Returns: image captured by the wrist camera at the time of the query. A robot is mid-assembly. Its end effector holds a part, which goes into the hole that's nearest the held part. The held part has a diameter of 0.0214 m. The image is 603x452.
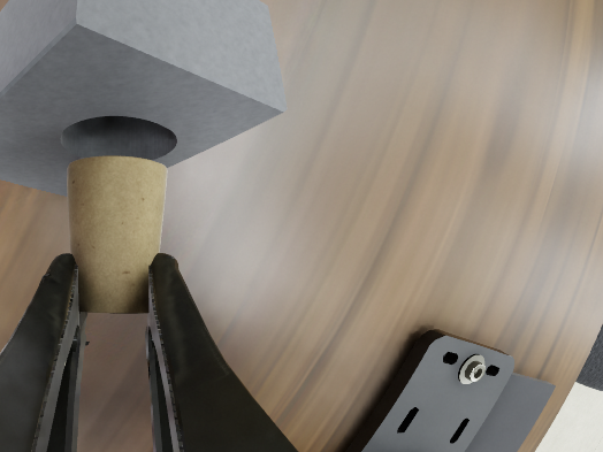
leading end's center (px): [116, 169]
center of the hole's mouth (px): [118, 142]
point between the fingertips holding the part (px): [114, 272]
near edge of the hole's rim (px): [119, 115]
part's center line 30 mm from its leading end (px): [113, 310]
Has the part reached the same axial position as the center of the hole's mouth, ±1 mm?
no
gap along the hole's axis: 7.7 mm
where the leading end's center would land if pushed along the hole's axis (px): [117, 136]
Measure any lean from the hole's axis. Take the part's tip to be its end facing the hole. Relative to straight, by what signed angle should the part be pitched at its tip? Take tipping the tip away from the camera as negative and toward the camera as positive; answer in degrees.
-6°
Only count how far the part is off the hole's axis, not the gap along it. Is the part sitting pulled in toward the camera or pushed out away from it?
Pulled in toward the camera, 3.1 mm.
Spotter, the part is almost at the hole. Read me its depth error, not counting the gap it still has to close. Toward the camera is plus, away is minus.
+3.1 mm
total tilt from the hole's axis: 6 degrees
